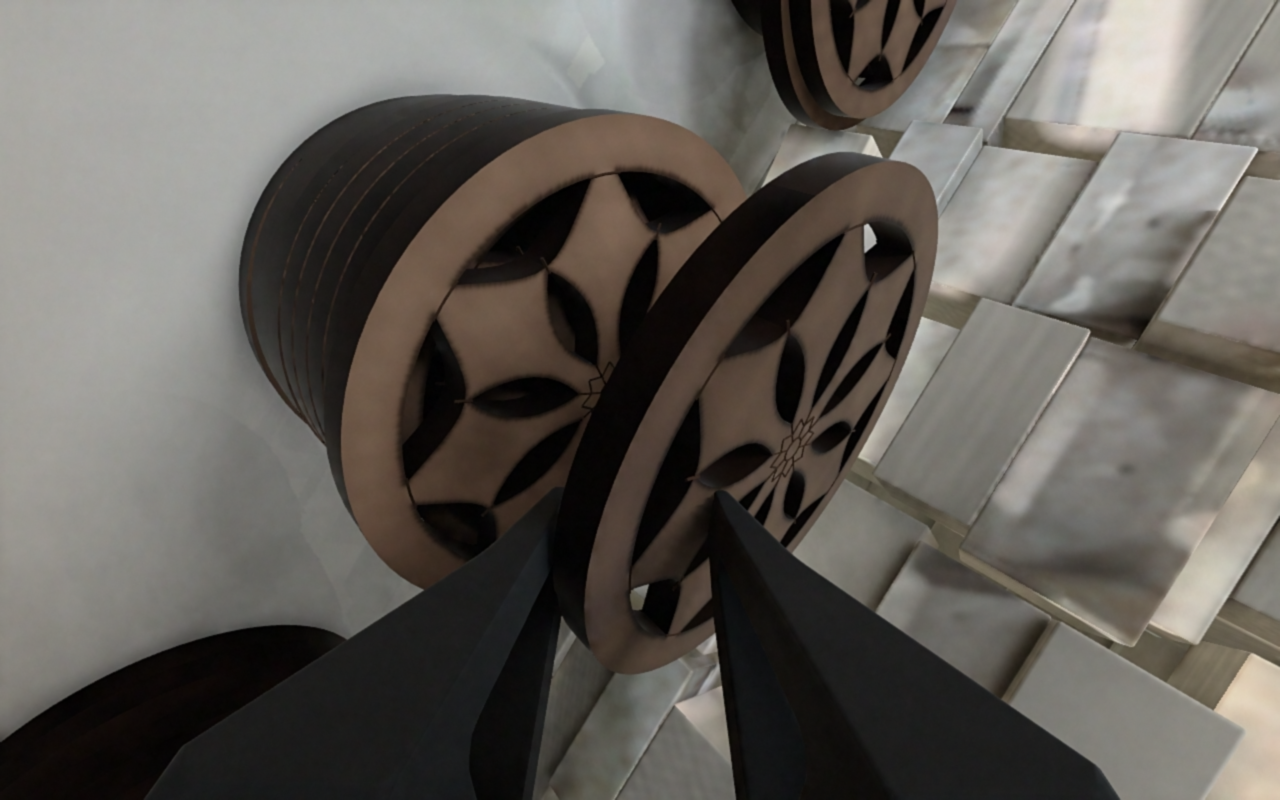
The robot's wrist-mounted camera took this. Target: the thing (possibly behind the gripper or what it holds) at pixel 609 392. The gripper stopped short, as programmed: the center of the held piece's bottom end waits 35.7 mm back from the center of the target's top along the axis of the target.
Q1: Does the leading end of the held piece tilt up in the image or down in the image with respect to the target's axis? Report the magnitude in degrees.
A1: up, 1°
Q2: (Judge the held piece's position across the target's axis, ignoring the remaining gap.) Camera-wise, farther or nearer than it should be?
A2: Farther
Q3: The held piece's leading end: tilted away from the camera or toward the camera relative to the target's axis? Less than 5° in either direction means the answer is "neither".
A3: neither
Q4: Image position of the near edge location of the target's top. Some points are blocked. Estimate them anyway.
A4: (388, 274)
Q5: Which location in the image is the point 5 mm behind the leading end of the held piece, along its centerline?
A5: (777, 439)
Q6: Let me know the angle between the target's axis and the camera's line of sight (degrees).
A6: 51°
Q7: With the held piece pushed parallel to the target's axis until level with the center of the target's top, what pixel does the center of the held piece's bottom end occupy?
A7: (665, 375)
